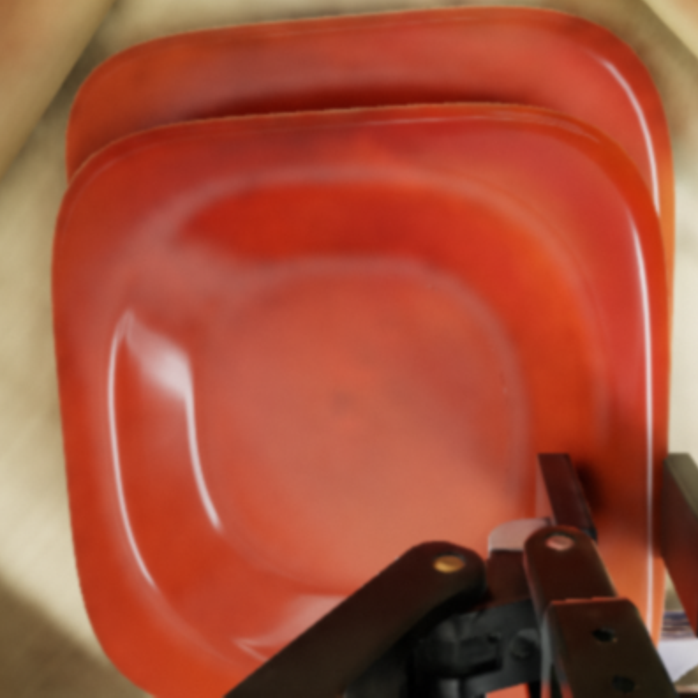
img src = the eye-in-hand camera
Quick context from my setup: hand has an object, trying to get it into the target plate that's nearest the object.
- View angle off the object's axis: 24°
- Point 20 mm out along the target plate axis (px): (338,369)
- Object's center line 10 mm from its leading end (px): (341,436)
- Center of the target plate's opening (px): (362,342)
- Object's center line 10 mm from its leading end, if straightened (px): (344,444)
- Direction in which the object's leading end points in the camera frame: [0.21, -0.13, 0.97]
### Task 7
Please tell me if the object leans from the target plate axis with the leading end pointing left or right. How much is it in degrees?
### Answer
3° right
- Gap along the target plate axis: 14.2 mm
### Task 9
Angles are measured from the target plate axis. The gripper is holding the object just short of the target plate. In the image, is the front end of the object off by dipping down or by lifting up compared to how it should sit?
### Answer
down
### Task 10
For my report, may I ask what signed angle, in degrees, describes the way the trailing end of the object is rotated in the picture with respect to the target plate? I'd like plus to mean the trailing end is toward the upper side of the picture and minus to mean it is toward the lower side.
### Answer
+12°
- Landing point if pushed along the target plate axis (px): (371,404)
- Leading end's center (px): (356,427)
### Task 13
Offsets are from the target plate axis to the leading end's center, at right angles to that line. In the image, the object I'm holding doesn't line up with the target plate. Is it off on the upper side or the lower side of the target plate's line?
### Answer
lower
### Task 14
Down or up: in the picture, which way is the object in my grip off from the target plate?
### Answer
down
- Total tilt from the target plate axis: 12°
